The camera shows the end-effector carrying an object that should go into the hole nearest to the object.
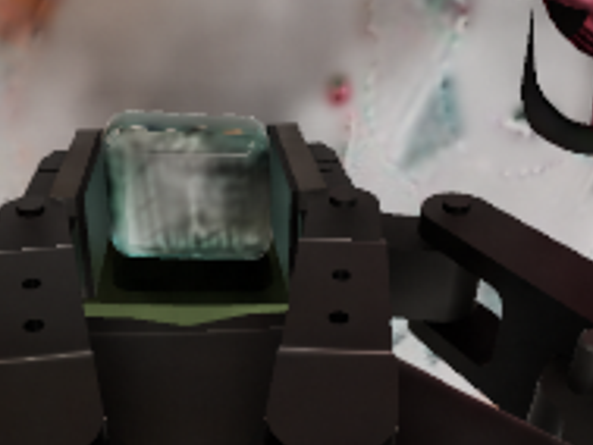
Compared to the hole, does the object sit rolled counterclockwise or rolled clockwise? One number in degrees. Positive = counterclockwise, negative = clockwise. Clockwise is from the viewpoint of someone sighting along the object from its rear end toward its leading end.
-2
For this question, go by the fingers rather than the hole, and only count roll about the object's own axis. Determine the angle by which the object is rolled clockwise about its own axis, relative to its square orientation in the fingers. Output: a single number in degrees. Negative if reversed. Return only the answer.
1
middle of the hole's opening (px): (192, 268)
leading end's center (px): (191, 248)
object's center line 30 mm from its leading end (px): (194, 127)
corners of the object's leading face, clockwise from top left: (122, 231), (260, 235), (264, 264), (116, 259)
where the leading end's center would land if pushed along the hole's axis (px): (190, 268)
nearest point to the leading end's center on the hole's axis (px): (192, 248)
